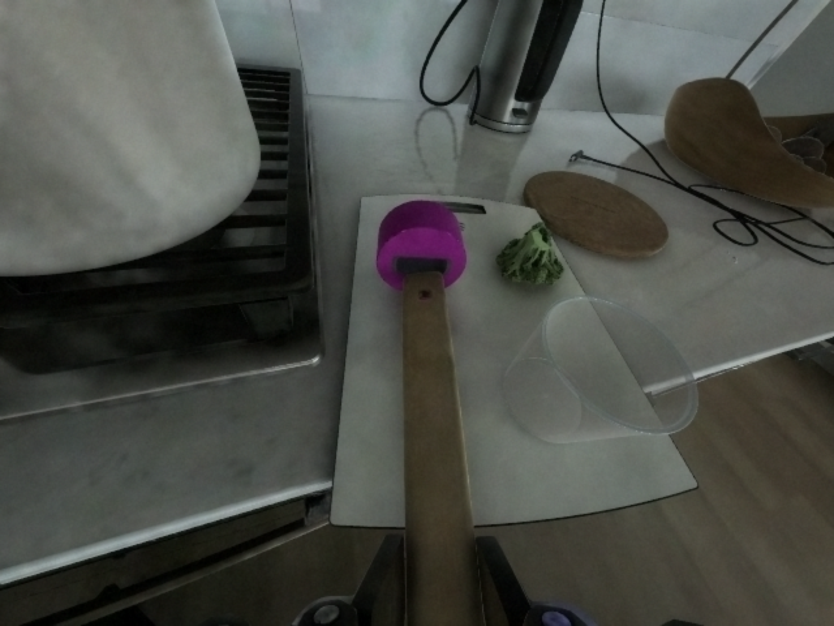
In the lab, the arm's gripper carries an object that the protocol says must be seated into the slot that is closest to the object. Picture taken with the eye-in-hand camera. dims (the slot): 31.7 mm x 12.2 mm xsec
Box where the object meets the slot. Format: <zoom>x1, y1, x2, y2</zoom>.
<zoom>340, 230, 530, 420</zoom>
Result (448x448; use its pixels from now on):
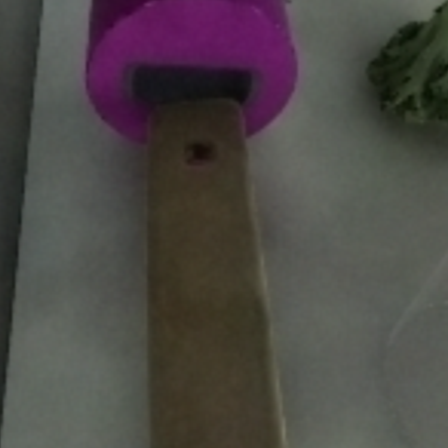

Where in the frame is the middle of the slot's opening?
(191, 86)

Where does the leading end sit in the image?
(194, 105)

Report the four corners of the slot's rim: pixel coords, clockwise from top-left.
(132, 65), (255, 72), (246, 105), (130, 99)

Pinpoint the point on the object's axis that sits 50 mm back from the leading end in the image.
(204, 265)

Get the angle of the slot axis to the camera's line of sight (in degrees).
44°

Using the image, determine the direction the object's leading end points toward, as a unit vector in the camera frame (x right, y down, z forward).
[-0.03, -0.81, 0.59]

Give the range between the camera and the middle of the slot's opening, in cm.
16.0 cm

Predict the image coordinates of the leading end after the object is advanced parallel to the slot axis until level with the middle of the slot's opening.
(194, 105)

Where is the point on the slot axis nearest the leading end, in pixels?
(191, 86)

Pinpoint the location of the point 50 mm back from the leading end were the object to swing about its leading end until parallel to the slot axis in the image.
(206, 266)

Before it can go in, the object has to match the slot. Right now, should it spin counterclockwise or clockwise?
clockwise

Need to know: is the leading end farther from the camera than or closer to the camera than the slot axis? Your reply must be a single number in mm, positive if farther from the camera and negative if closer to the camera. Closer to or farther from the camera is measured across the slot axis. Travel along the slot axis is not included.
+7

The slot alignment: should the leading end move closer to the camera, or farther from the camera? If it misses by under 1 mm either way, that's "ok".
closer

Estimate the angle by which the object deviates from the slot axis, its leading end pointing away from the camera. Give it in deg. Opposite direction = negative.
+1

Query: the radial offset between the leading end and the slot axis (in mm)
7 mm

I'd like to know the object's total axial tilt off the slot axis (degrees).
1°
